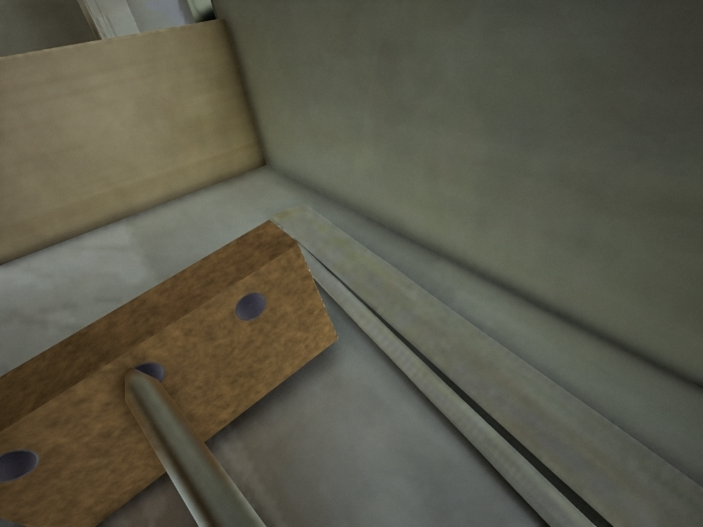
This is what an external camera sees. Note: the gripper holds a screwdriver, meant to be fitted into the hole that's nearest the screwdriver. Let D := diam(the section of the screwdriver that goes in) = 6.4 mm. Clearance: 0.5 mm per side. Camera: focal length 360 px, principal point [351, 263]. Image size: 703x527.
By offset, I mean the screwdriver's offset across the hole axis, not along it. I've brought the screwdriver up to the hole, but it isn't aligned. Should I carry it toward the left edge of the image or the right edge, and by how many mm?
The right edge, 2.4 mm
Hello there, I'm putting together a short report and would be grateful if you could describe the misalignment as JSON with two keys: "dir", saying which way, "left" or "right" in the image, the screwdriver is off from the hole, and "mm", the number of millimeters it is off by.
{"dir": "left", "mm": 2.4}
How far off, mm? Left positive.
2.4 mm
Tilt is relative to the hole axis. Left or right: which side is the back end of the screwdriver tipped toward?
Right
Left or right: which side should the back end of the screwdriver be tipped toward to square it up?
Left
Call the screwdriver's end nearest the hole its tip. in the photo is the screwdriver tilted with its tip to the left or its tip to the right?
left
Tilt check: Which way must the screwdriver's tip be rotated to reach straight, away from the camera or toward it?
The tip must be rotated 4° toward the camera.
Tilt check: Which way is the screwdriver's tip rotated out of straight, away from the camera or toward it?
The tip is rotated 4° away from the camera.
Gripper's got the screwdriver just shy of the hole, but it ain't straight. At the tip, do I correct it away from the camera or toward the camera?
Toward
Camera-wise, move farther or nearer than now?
Farther
